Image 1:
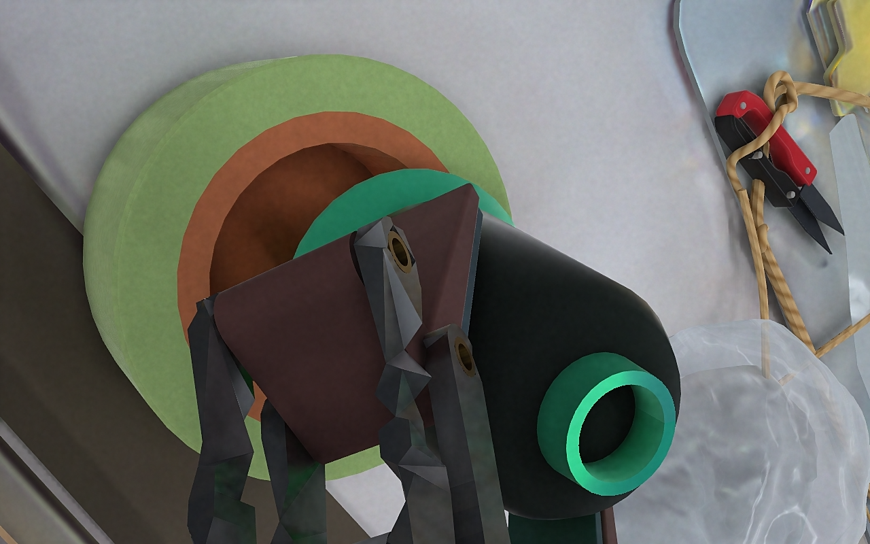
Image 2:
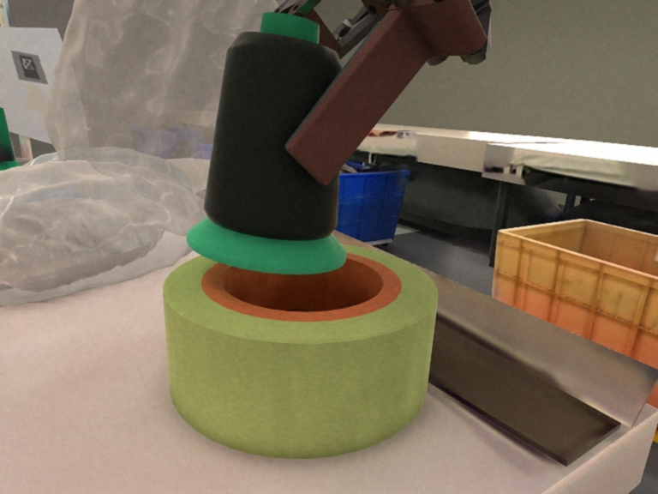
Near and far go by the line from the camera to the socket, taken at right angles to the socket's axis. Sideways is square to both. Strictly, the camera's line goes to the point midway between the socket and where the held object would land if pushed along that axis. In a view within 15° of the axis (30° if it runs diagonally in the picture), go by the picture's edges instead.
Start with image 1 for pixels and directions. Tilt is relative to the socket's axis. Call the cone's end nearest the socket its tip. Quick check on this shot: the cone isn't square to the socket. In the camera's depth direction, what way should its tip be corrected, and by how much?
Toward the camera, 6°
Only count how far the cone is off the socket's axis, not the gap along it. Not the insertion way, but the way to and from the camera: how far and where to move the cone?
16.7 mm closer to the camera
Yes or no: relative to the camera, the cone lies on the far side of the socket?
Yes
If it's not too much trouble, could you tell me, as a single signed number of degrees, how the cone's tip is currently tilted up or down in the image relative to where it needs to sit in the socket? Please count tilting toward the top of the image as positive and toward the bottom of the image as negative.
+5°
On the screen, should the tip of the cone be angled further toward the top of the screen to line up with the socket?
No
